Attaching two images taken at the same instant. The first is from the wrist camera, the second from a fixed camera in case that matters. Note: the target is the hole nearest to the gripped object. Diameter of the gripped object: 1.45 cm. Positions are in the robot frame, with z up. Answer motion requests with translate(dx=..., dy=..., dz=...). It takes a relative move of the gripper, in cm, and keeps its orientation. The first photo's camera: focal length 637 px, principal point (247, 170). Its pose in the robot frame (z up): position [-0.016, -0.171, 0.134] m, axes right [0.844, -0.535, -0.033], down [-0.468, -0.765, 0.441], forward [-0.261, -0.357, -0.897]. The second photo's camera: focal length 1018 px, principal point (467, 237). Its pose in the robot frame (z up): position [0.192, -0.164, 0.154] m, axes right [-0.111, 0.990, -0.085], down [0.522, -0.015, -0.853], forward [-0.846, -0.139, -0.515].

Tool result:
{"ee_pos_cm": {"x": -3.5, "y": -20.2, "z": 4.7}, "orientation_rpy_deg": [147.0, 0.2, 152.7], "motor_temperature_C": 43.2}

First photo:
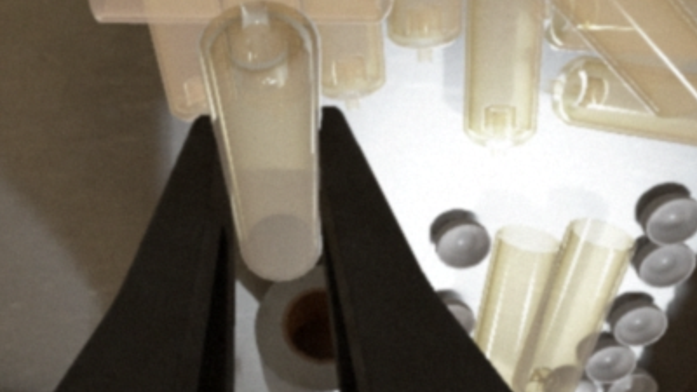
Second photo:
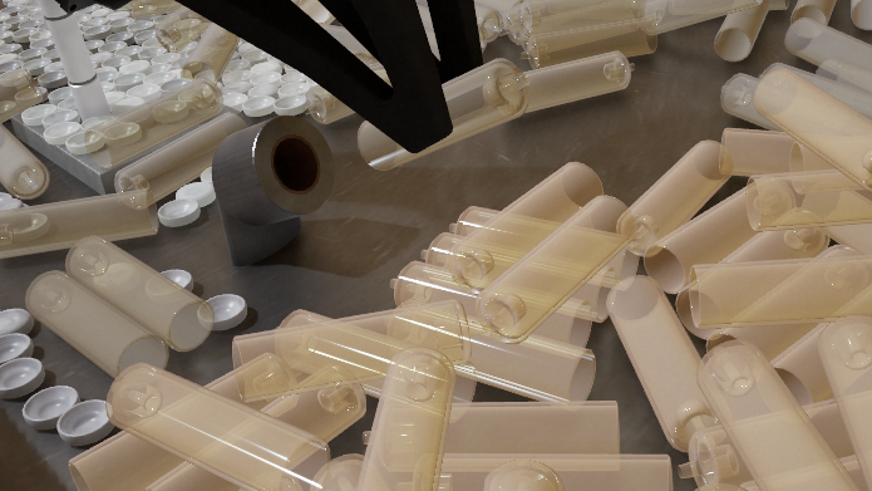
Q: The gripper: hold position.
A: translate(dx=0.0, dy=0.0, dz=0.0)
